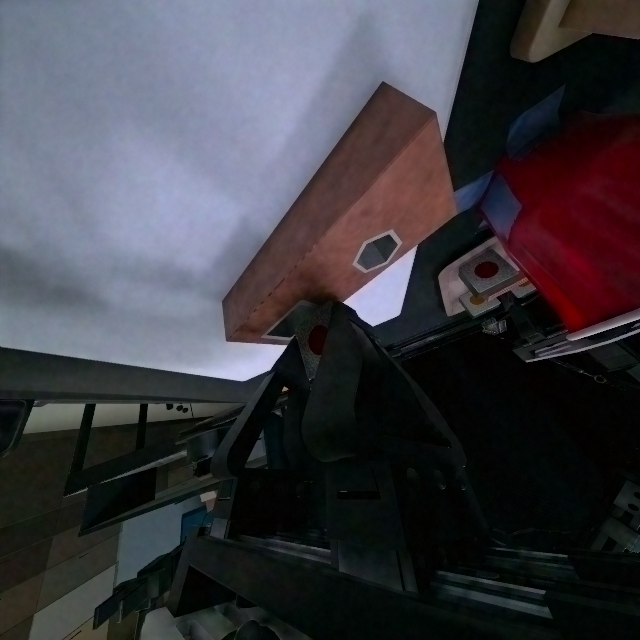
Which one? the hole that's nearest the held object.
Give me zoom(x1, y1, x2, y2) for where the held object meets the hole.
zoom(250, 200, 440, 390)
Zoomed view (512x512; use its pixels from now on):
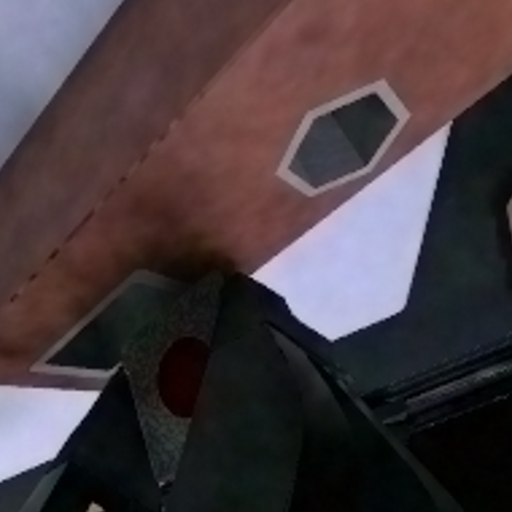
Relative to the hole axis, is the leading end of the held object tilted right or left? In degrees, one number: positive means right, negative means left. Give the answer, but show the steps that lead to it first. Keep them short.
Leading end at (190, 313)
10 mm back along its center line: (203, 346)
If it were straight, that would be at (202, 346)
The difference has a component of 0.5 px right
At about 3.98 px/mm, that's 0.5 / 3.98 = 0.1 mm
Its rear end leans asin(0.1 / 10) = 1° that way, so its leading end points left
Answer: -1
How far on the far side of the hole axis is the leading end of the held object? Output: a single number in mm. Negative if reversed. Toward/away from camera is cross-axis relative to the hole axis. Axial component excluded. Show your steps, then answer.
Leading end at (190, 313), hole at (120, 332)
Gap along the axis ≈ 2.2 mm
Pushed straight in, it lands at (187, 306)
Its miss has a component of 2.9 px toward the camera
Scale that way ≈ 1.83 px/mm
Offset = 2.9 / 1.83 = 1.6 mm
Answer: -1.6
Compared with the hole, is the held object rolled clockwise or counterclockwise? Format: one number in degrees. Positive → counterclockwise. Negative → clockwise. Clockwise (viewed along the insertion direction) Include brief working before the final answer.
Across its leading end, its midline runs from (144, 348) to (242, 273)
Matched to the hole, that would run from (145, 348) to (242, 273)
So it's rolled about 0°
Answer: 0
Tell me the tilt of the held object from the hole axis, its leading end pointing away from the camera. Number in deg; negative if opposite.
-2
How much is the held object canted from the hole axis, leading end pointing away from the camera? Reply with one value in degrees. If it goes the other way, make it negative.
-2
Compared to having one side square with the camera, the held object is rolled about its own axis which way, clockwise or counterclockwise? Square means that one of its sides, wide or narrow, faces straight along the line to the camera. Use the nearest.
Counterclockwise
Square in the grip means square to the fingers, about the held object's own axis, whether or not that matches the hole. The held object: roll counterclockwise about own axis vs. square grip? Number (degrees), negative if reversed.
-3
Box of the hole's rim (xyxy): [42, 281, 199, 371]
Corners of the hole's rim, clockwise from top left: (42, 364), (134, 281), (199, 299), (109, 371)
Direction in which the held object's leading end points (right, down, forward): [-0.33, -0.84, 0.42]
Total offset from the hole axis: 18.8 mm
